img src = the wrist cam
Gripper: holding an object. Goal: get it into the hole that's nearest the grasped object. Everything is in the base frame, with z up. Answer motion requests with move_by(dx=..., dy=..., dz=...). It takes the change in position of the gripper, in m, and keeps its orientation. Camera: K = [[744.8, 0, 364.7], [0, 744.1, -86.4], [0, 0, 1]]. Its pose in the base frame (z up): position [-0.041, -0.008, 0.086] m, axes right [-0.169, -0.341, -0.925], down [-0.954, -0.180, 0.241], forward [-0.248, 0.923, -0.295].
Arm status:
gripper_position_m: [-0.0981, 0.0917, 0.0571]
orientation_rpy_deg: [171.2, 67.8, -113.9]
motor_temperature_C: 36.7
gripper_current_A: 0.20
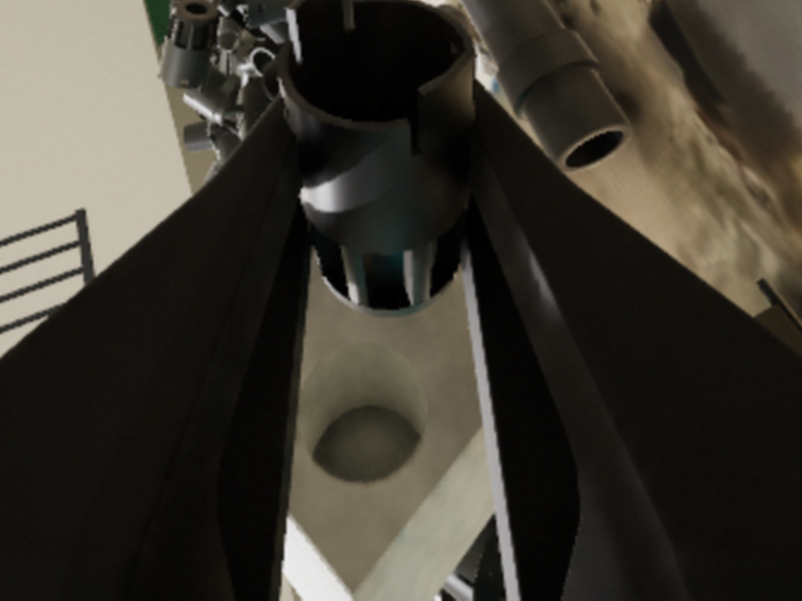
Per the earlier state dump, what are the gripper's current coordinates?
[-0.0981, 0.0917, 0.0571]
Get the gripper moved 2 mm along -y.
move_by(dx=0.0000, dy=-0.0020, dz=0.0000)
